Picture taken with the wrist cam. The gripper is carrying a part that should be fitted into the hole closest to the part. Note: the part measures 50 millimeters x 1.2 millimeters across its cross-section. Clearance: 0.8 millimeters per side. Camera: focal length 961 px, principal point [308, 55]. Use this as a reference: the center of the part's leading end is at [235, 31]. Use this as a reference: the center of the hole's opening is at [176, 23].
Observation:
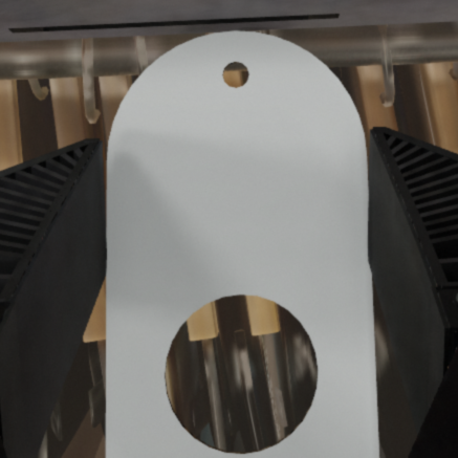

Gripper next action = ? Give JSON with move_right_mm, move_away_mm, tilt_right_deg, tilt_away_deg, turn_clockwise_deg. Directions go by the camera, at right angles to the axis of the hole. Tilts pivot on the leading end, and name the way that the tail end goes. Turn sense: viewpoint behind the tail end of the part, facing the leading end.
{"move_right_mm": -11.4, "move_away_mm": -2.3, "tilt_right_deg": 1, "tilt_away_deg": -3, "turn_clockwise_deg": 0}
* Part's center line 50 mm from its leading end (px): [240, 291]
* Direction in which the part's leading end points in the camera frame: [-0.03, -0.99, 0.17]
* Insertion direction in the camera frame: [-0.06, -0.98, 0.21]
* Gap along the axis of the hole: 1.4 mm
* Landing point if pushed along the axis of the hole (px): [234, 24]
